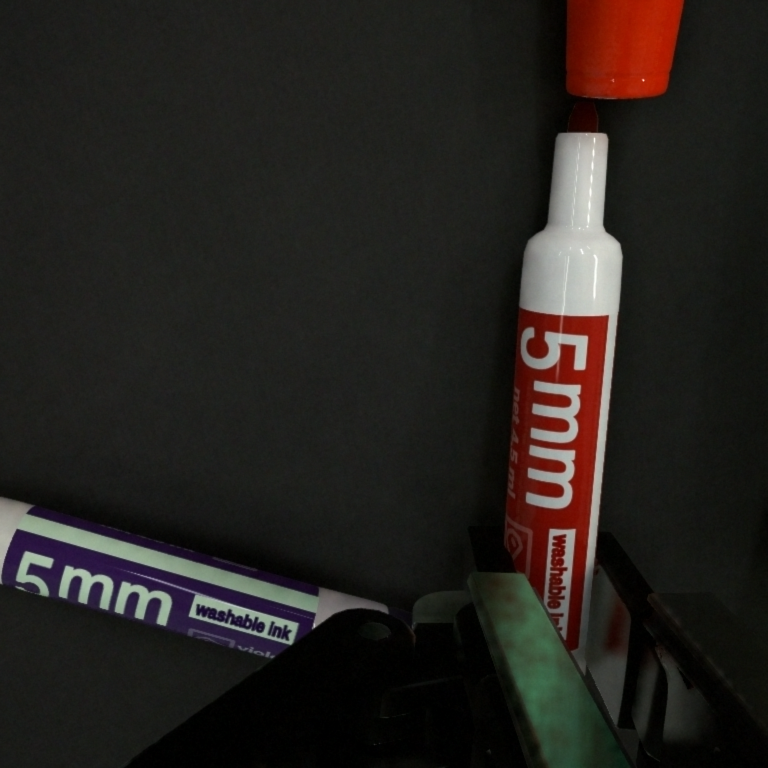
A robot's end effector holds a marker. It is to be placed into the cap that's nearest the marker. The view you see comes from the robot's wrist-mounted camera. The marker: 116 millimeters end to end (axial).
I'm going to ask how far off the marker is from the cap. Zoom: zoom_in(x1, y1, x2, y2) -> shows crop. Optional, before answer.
zoom_in(450, 0, 750, 300)
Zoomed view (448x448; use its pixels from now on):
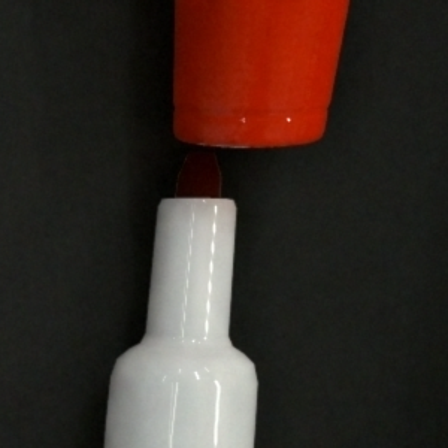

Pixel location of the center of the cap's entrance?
x=247, y=137

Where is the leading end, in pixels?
x=201, y=152

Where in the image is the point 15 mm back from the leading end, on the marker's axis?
x=190, y=289

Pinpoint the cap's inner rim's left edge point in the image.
x=182, y=137

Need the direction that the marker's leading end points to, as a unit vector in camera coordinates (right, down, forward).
[0.02, -0.97, -0.25]

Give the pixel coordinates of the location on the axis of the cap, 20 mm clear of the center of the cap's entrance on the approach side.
x=228, y=322

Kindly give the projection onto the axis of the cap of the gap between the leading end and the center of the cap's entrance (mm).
2.4 mm

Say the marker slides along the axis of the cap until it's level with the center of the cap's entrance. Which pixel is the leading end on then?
x=203, y=130

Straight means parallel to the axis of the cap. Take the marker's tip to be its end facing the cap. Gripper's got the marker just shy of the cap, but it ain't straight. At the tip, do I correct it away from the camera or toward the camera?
Toward

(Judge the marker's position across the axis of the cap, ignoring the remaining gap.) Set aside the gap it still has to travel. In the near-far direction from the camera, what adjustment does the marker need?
Move it nearer the camera.

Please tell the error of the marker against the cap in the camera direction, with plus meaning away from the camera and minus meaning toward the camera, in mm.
+5.8 mm
